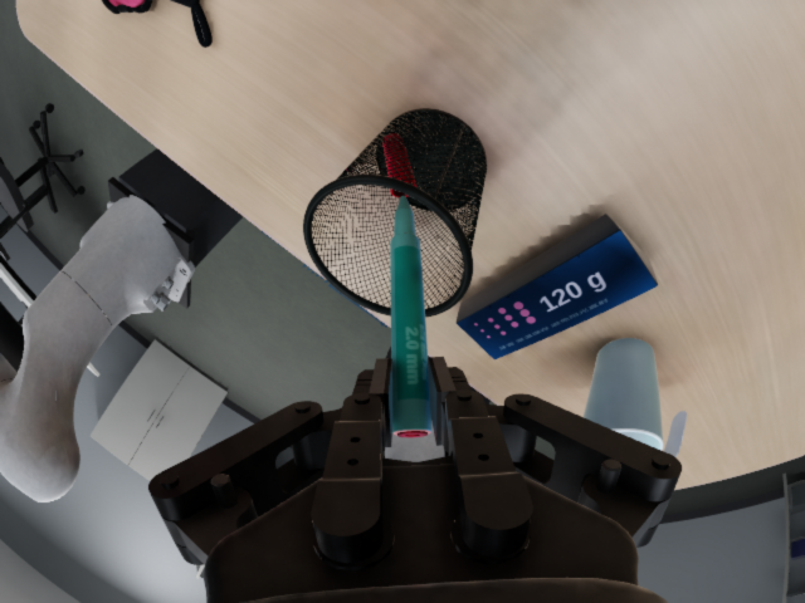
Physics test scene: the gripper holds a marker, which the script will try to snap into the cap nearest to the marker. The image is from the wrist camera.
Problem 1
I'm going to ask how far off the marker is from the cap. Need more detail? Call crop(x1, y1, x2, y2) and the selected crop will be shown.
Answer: crop(320, 120, 450, 250)
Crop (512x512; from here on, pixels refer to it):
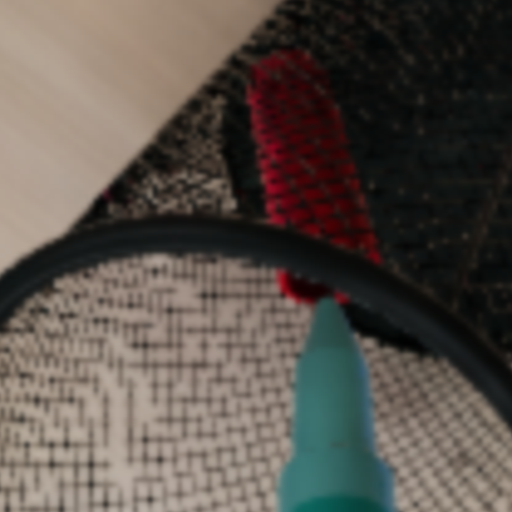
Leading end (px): (328, 302)
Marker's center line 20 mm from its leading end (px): (332, 399)
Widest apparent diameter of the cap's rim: 88 px
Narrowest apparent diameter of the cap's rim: 50 px
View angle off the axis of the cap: 55°
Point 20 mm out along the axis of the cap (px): (353, 382)
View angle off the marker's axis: 43°
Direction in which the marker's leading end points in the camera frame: [-0.03, -0.86, 0.50]
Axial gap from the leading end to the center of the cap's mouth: 7.8 mm
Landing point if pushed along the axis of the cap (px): (319, 261)
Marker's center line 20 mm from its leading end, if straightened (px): (352, 414)
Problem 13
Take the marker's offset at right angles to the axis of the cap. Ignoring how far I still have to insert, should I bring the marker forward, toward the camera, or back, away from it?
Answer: I should bring it back.
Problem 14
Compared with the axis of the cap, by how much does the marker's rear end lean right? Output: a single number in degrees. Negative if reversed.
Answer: -7
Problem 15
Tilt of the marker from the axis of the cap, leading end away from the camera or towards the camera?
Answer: Away
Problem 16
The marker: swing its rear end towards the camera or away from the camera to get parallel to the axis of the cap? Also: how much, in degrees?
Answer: 13° away
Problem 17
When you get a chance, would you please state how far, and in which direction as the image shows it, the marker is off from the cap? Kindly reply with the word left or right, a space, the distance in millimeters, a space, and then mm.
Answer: left 1.2 mm
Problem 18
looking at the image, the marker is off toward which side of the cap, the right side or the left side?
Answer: the left side
